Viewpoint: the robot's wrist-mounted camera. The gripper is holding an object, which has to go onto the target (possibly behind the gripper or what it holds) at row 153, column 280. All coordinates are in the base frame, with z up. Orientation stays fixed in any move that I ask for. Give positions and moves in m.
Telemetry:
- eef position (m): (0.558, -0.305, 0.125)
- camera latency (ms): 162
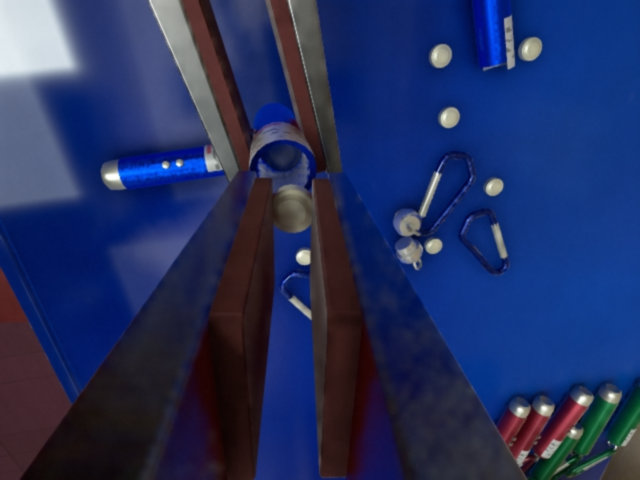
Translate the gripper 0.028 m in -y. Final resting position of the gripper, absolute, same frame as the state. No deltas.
(0.558, -0.333, 0.125)
